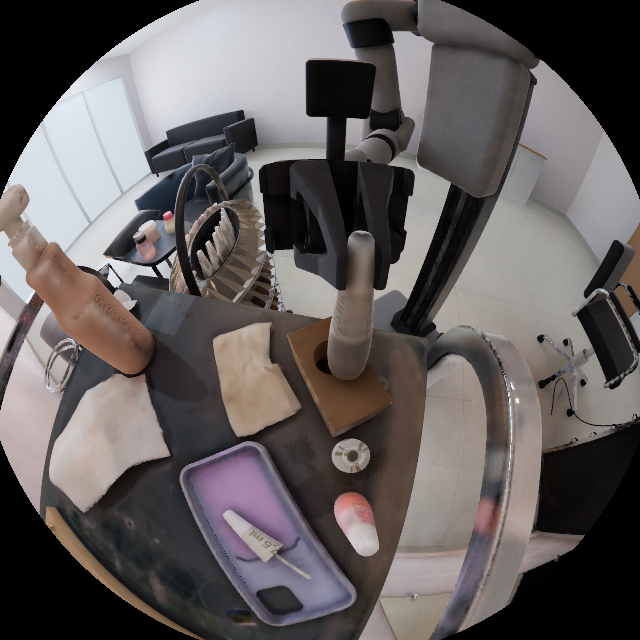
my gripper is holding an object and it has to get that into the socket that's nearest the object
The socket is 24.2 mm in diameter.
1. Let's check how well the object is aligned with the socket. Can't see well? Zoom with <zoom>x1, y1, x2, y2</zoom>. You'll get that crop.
<zoom>240, 250, 440, 450</zoom>
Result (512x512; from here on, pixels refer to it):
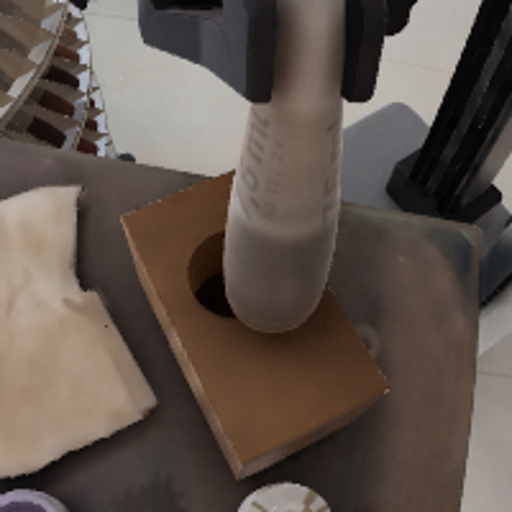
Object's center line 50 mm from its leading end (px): (292, 155)
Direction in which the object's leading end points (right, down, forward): [0.02, 0.64, 0.77]
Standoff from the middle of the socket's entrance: 1.3 mm

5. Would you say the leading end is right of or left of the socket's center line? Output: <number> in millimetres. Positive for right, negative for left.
9.1

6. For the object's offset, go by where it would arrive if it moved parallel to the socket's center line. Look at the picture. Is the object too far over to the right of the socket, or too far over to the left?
right

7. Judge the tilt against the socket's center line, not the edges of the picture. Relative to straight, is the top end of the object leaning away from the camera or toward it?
It leans 7 degrees away from the camera.

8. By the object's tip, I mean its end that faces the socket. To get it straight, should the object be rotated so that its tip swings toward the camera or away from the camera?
Away from the camera

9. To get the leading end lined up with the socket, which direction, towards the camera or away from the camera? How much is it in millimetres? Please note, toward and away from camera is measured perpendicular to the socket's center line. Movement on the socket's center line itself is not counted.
Away, 5.6 mm

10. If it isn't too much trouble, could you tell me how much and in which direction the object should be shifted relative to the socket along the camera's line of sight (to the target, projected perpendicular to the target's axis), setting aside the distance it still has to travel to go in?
5.6 mm away from the camera
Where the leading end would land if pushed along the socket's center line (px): (271, 297)
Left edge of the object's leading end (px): (228, 291)
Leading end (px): (271, 295)
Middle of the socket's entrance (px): (236, 272)
